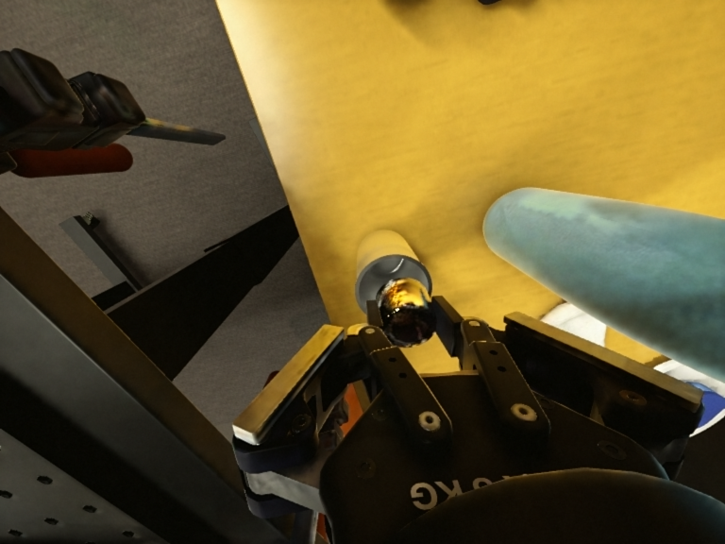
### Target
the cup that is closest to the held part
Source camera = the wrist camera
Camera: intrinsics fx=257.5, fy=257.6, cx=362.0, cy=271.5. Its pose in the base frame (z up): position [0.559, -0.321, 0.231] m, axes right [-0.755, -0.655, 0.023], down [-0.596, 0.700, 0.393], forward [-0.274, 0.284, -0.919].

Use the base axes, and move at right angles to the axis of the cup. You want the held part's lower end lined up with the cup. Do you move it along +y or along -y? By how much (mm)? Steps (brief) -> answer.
Move right ≈ -3.8 mm, along [-0.51, -0.86, 0.00]
Move farther from the camera ≈ -4.1 mm, along [-0.86, 0.51, 0.00]
y: -3.8 × -0.86 + -4.1 × 0.51 = 1.2 mm
Answer: +y, 1.2 mm
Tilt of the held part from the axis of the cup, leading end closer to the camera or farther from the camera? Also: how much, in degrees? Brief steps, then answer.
If it were straight, the held part would be seen about 31° from end-on
It's seen about 39° from end-on
Its tail end leans 39 - 31 = 8° farther from the camera, so its leading end points closer to the camera
Answer: Closer, 8°
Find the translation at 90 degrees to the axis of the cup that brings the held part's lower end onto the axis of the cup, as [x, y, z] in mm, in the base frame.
[5.5, 1.2, 0.0]
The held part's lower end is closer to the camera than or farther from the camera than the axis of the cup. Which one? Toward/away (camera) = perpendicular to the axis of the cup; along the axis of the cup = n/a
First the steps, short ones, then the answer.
Leading end at (401, 298), cup at (393, 290)
Gap along the axis ≈ 7.7 mm
Pushed straight in, it lands at (399, 293)
Its miss has a component of 4.8 px farther from the camera
Scale that way ≈ 1.18 px/mm
Offset = 4.8 / 1.18 = 4.1 mm
Answer: Farther
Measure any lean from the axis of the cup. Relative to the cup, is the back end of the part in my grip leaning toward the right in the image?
No
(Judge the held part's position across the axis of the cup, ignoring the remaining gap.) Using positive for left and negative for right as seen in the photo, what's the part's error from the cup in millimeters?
-3.8 mm
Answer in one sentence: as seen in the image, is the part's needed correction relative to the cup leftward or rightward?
Its needed correction is leftward.
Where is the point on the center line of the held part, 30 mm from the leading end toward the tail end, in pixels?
(407, 328)
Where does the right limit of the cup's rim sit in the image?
(427, 280)
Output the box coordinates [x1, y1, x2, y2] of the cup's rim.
[358, 257, 427, 319]
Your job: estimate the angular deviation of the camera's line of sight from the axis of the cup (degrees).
28°
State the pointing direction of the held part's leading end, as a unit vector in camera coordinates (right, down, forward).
[-0.01, -0.53, 0.85]
